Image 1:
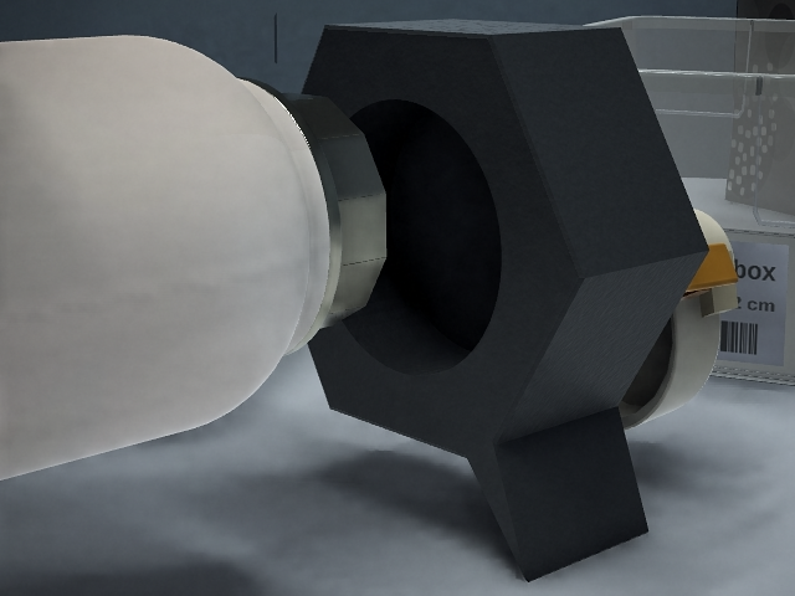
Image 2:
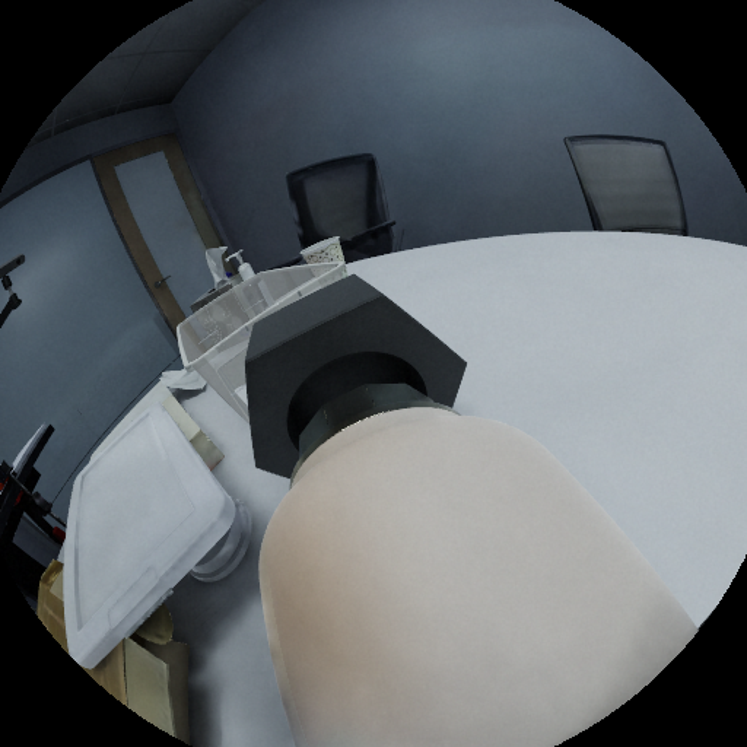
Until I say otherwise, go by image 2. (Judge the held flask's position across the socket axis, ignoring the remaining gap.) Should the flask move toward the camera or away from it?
away
